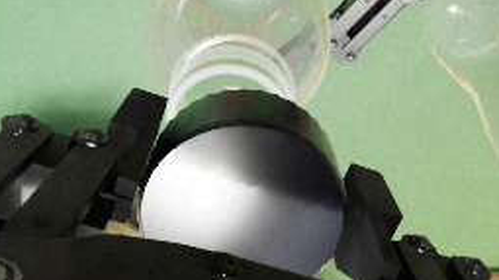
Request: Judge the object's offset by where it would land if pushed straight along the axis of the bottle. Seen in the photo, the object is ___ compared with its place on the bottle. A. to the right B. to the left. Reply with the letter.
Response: A

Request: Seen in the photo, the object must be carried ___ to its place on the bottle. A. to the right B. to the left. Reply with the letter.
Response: B

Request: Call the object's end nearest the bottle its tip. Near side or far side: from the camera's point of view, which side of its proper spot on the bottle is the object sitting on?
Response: Near side

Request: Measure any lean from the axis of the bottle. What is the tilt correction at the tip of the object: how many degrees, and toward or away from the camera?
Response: 5° toward the camera
